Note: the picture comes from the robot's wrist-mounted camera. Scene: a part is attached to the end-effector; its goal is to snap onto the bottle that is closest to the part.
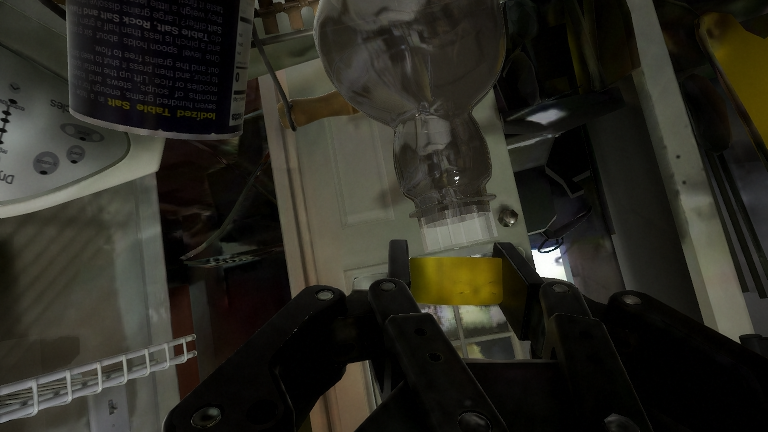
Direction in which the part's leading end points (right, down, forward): [0.01, -0.99, 0.13]
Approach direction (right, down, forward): [-0.19, -0.97, 0.15]
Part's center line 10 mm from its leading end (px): (455, 285)
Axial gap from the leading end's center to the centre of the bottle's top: 0.48 cm
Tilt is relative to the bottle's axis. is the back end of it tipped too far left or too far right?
left
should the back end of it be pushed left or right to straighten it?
right
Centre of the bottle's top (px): (460, 245)
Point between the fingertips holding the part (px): (448, 260)
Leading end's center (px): (454, 258)
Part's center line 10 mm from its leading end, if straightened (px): (460, 284)
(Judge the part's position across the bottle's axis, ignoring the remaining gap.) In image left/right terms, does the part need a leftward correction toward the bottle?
No
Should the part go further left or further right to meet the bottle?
right
